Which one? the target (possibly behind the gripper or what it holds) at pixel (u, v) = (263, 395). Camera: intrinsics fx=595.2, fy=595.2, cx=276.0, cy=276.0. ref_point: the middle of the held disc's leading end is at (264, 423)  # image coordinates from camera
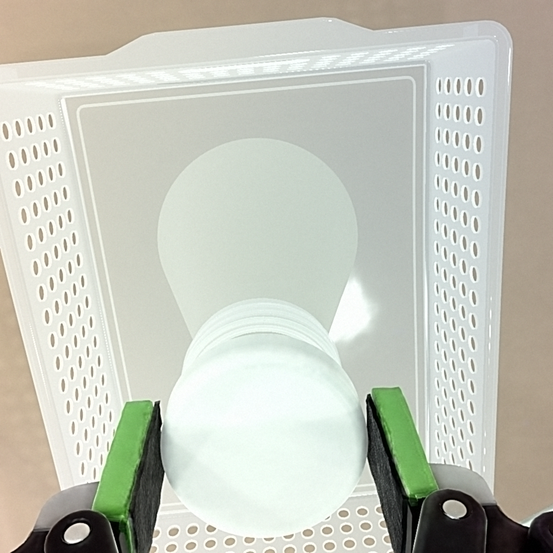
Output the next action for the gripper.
Tilt the held disc's back end 3.9 deg further from the camera, pivoting on its leading end. Shift the held disc 6.7 mm nearer to the camera. Then guide it straight on.

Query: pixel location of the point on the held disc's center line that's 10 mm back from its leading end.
(264, 443)

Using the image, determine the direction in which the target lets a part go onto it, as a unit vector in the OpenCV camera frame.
[-0.04, -0.33, 0.94]

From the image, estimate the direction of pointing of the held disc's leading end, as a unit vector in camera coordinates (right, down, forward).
[-0.04, -0.26, 0.96]

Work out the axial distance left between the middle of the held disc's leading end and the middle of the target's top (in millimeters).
3.7

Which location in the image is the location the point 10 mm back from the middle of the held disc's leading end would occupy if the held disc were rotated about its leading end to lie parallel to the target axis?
(264, 445)

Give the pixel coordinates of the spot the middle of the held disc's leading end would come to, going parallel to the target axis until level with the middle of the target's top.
(264, 416)
